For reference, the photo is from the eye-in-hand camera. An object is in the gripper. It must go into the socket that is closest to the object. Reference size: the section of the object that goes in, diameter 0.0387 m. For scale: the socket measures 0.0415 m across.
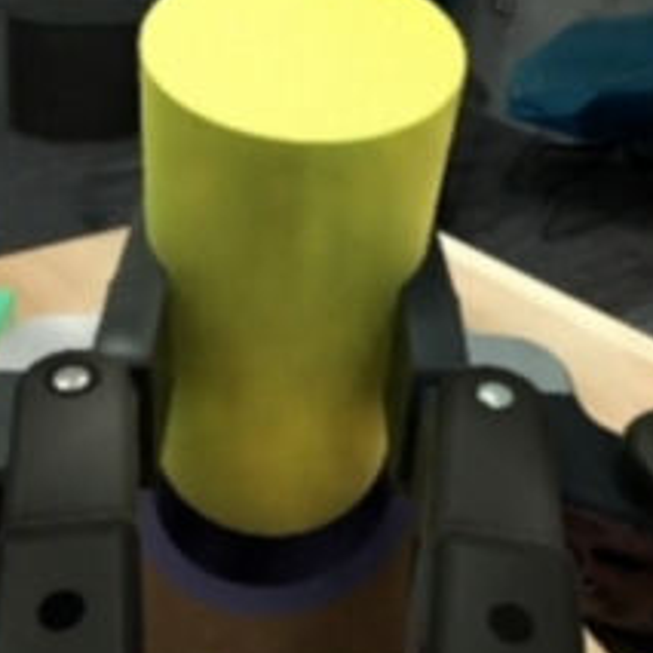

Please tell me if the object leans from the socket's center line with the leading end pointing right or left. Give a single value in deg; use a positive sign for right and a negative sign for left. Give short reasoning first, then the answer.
Leading end at (272, 425)
50 mm back along its center line: (293, 200)
If it were straight, that would be at (239, 203)
The difference has a component of 53.7 px right
At about 7.59 px/mm, that's 53.7 / 7.59 = 7.1 mm
Its back end leans asin(7.1 / 50) = 8° that way, so its leading end points left
=> -8
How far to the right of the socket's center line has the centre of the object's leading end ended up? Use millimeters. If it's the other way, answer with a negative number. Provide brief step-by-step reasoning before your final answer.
Leading end at (272, 425), socket at (273, 462)
Gap along the axis ≈ 6.7 mm
Pushed straight in, it lands at (276, 449)
Its miss has a component of 4.9 px right
Scale that way ≈ 6.03 px/mm
Offset = 4.9 / 6.03 = 0.8 mm
=> 0.8
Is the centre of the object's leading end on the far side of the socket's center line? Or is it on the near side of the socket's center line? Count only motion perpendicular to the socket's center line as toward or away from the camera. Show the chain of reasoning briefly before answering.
Leading end at (272, 425), socket at (273, 462)
Gap along the axis ≈ 6.7 mm
Pushed straight in, it lands at (276, 449)
Its miss has a component of 12.8 px to the far side
Scale that way ≈ 5.27 px/mm
Offset = 12.8 / 5.27 = 2.4 mm
=> Far side
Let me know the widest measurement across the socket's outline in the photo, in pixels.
249
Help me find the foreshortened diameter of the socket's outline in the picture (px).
222
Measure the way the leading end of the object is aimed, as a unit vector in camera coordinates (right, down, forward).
[-0.07, 0.78, 0.62]
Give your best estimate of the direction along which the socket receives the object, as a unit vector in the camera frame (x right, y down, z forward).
[0.07, 0.77, 0.63]
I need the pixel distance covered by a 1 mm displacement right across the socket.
6.1
